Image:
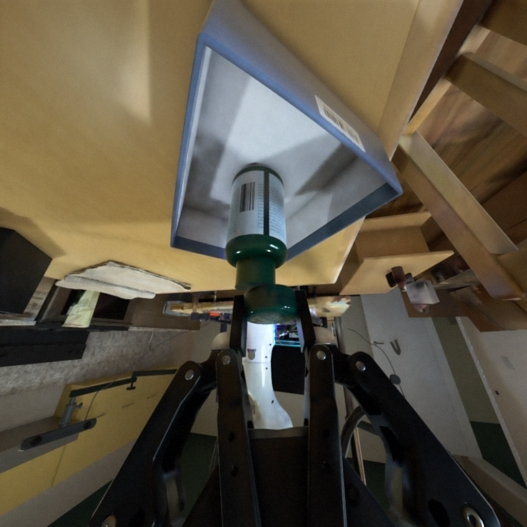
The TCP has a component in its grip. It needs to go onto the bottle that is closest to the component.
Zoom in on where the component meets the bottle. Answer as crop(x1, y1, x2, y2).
crop(200, 240, 330, 370)
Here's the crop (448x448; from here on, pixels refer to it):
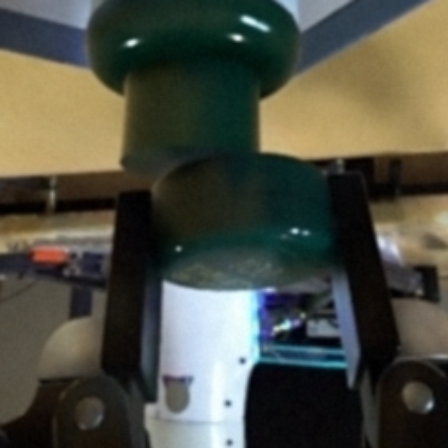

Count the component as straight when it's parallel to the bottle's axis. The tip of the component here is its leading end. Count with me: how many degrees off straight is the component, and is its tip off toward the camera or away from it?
10.4 degrees, away from the camera.

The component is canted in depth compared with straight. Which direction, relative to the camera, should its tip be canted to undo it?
Toward the camera

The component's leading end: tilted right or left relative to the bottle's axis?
left

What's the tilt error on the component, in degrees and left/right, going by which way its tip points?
3.4° left

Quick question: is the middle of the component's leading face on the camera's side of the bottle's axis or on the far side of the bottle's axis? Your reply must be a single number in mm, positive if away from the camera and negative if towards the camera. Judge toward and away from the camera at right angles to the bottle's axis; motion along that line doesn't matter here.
5.3

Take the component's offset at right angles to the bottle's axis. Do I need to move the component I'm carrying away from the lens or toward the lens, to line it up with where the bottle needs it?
I need to move it toward the lens.

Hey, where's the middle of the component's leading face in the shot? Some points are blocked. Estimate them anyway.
(239,189)

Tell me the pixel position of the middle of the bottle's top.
(190,166)

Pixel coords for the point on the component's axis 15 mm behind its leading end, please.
(244,256)

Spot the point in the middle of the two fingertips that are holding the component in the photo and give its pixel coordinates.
(240,203)

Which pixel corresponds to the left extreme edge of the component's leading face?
(151,193)

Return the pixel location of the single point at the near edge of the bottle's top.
(187,145)

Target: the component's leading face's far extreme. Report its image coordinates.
(237,220)

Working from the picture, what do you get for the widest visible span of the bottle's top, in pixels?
143 px

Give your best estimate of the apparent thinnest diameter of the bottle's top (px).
37 px

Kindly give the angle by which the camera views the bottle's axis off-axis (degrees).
75.1°

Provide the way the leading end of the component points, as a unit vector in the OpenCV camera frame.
[-0.05, -0.83, 0.55]

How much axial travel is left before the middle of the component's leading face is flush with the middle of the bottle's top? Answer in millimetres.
4.0 mm

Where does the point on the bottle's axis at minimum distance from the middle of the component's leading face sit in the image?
(189,183)

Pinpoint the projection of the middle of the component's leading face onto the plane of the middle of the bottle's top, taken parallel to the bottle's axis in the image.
(239,172)

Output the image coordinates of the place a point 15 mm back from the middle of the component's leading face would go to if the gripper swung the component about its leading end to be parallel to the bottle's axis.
(240,258)
